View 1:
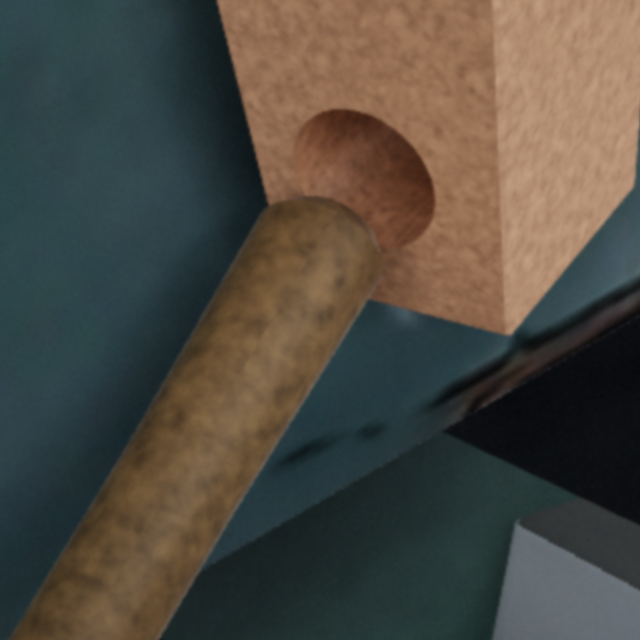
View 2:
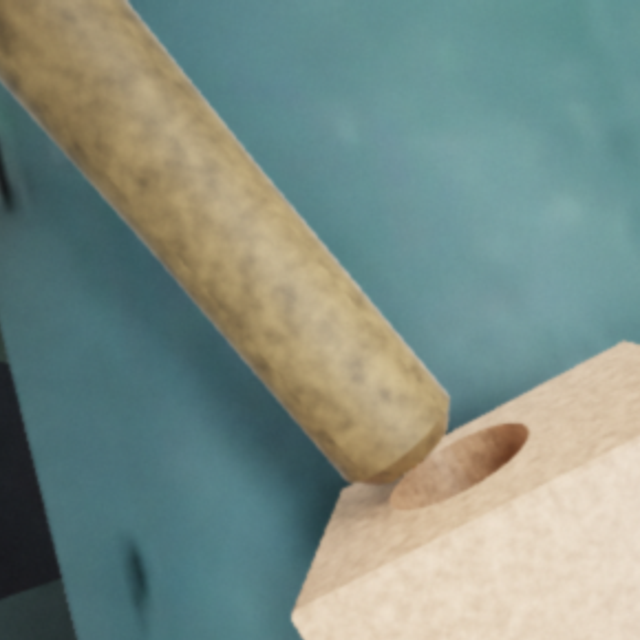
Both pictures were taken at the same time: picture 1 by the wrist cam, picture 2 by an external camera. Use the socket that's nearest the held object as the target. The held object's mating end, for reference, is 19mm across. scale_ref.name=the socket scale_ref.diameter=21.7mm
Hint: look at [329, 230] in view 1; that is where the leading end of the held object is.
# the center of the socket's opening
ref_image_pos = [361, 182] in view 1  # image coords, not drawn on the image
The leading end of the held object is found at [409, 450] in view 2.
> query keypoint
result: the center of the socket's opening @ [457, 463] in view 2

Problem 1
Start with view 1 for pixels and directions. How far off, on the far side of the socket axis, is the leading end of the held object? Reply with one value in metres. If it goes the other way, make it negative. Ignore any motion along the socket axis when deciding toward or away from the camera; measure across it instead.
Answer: +0.006
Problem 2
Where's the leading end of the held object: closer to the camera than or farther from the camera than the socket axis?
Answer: farther
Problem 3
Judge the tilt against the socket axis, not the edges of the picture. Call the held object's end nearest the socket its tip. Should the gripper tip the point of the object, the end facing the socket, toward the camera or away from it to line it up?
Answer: Away from it
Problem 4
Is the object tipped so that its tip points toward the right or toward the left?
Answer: Its tip points toward the left.
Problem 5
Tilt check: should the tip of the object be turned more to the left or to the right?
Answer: right
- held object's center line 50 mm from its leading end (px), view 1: [150, 531]
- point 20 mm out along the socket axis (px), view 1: [270, 284]
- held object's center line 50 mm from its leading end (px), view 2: [158, 156]
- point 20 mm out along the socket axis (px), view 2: [387, 337]
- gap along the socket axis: 0.004 m
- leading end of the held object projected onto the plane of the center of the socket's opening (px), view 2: [423, 474]
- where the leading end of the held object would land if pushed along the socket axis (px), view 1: [346, 211]
